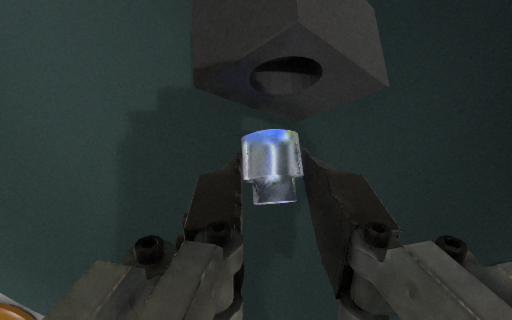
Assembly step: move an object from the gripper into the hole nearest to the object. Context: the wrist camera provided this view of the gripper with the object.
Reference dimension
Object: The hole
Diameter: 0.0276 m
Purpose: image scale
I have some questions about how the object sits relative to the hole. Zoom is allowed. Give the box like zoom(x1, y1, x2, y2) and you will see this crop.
zoom(150, 0, 390, 240)
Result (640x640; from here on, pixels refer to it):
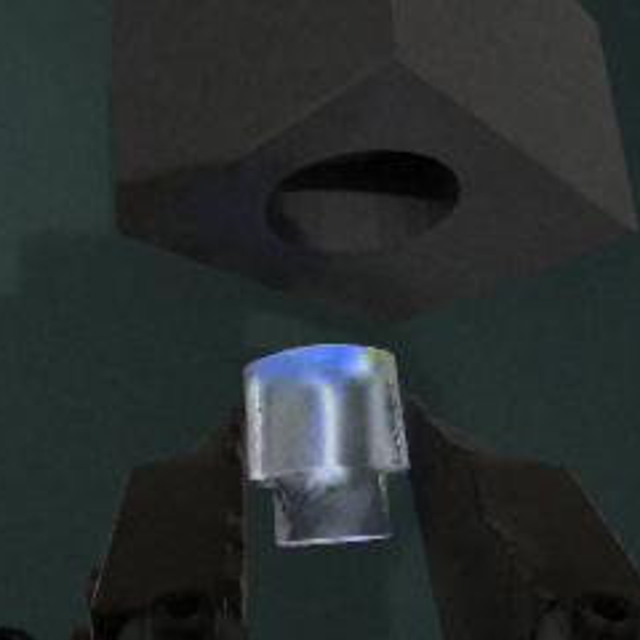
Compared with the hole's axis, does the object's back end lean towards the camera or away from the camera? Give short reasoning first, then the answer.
Leading end at [318, 360]
20 mm back along its center line: [330, 497]
If it were straight, that would be at [330, 495]
The difference has a component of 2.2 px away from the camera
At about 1.31 px/mm, that's 2.2 / 1.31 = 1.7 mm
Its back end leans asin(1.7 / 20) = 5° that way, so its leading end points towards the camera
Final answer: away
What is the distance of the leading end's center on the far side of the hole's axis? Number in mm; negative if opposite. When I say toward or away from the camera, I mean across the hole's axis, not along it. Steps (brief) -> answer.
Leading end at [318, 360], hole at [361, 206]
Gap along the axis ≈ 19.4 mm
Pushed straight in, it lands at [307, 238]
Its miss has a component of 26.1 px away from the camera
Scale that way ≈ 3.3 px/mm
Offset = 26.1 / 3.3 = 7.9 mm
Final answer: 7.9
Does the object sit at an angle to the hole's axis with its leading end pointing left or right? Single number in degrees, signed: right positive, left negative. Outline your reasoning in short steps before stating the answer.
Leading end at [318, 360]
20 mm back along its center line: [330, 497]
If it were straight, that would be at [330, 495]
The difference has a component of 0.9 px left
At about 7.15 px/mm, that's 0.9 / 7.15 = 0.1 mm
Its back end leans asin(0.1 / 20) = 0° that way
Final answer: 0
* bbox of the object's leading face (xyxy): [242, 338, 394, 378]
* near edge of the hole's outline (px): [359, 151]
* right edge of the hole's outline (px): [461, 194]
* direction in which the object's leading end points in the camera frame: [-0.08, -0.98, 0.18]
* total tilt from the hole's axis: 5°
